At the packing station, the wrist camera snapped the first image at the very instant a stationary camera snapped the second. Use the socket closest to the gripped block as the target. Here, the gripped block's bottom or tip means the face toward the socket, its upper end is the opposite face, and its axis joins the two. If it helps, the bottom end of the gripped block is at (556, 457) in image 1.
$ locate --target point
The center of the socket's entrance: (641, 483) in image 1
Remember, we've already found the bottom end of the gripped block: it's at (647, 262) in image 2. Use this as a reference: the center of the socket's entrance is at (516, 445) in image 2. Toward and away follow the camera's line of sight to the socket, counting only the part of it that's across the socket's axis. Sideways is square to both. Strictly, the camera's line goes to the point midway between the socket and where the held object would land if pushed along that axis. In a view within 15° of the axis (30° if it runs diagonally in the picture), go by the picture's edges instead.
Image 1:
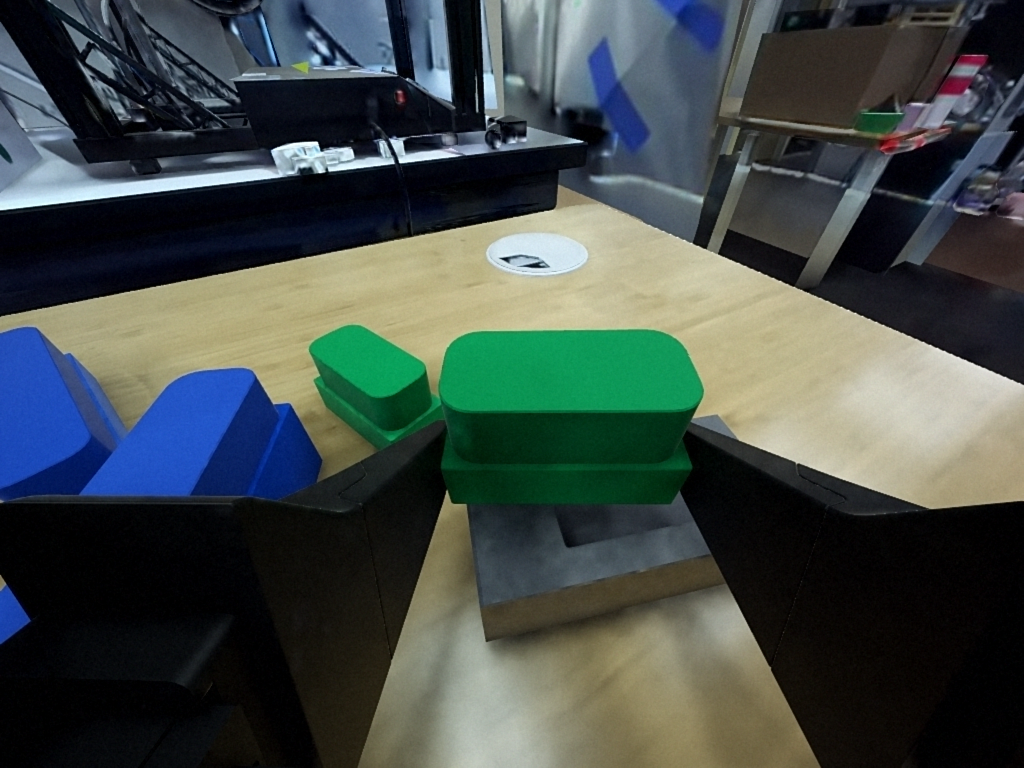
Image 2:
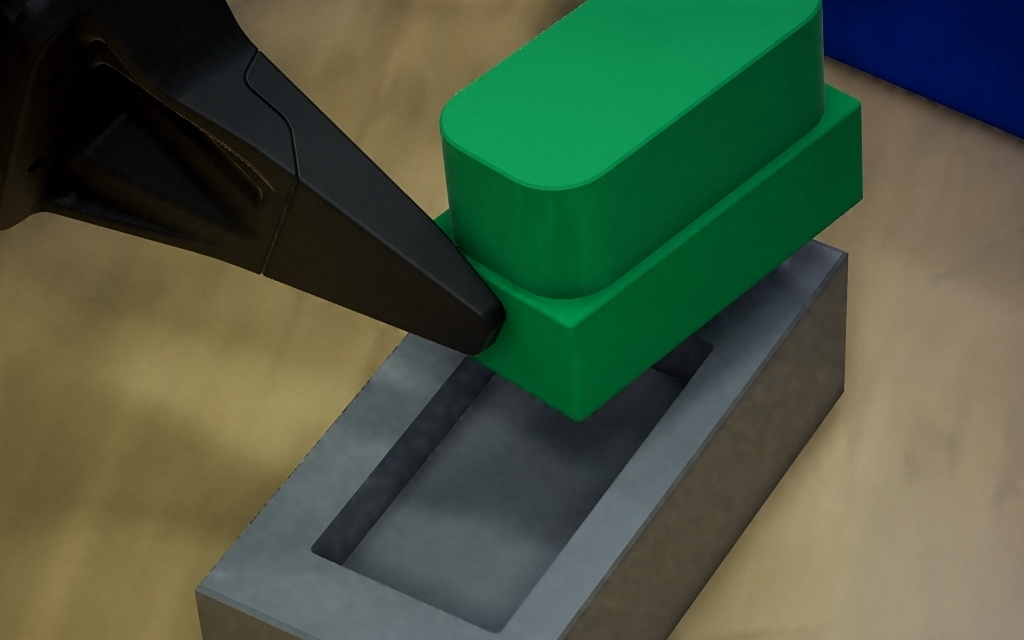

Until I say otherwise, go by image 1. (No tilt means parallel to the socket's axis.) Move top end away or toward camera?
away
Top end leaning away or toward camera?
toward
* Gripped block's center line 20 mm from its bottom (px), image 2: (640, 160)
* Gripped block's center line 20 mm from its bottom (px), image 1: (561, 417)
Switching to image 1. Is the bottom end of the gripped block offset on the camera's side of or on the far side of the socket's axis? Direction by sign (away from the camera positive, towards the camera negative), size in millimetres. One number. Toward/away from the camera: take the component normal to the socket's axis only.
-11.4
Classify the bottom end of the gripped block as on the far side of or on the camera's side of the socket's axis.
Camera's side
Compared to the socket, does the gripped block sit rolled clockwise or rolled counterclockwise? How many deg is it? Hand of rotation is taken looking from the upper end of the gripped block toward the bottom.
Clockwise, 12.7°
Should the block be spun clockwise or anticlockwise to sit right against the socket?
anticlockwise
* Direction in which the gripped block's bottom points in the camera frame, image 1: [0.03, 0.69, 0.72]
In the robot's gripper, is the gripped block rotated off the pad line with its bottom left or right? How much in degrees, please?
Right, 0.2°
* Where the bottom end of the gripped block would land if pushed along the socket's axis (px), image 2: (649, 332)
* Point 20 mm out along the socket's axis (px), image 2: (510, 353)
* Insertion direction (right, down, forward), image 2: [0.04, 0.69, 0.72]
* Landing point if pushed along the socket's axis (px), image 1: (553, 484)
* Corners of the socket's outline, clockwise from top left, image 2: (533, 272), (716, 345), (497, 635), (307, 551)
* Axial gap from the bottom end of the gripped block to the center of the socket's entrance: 15.1 mm
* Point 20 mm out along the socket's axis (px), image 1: (656, 446)
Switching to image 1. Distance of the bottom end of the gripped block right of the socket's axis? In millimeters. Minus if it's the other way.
-27.6
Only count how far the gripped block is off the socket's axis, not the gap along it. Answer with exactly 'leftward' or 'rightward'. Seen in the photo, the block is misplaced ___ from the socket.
leftward
